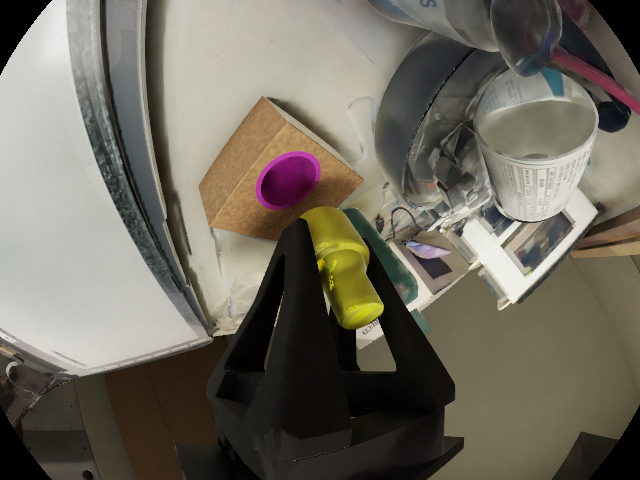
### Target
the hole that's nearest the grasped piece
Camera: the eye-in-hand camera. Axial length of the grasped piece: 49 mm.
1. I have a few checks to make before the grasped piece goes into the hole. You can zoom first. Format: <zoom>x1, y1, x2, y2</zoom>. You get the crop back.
<zoom>180, 120, 440, 380</zoom>
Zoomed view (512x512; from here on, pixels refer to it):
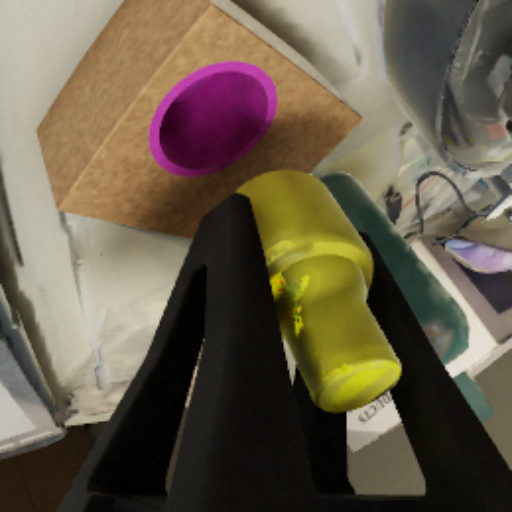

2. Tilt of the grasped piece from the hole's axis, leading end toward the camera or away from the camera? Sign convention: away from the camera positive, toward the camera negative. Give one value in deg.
21

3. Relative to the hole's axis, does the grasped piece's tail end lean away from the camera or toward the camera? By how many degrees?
toward, 21°

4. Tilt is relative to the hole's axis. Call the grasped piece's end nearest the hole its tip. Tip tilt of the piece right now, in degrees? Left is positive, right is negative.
-4°

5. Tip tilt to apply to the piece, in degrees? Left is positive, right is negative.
+4°

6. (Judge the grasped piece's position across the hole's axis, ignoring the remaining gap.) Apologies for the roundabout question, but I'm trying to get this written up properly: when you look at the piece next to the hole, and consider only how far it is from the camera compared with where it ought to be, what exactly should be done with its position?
Move it closer to the camera

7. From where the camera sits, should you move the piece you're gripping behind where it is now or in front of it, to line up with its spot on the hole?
In front

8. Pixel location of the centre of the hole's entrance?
(214, 123)

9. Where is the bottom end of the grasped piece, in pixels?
(274, 221)

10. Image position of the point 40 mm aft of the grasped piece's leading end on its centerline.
(339, 351)

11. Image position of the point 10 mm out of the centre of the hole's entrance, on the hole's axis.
(231, 149)

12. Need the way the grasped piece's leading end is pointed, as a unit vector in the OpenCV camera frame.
[-0.29, -0.59, 0.76]

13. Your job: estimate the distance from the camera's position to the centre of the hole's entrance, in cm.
12.0 cm

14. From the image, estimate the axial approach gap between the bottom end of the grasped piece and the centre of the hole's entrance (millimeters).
26 mm

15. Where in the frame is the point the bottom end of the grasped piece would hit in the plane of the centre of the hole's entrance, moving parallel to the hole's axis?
(228, 150)

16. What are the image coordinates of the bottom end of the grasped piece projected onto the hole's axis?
(263, 196)
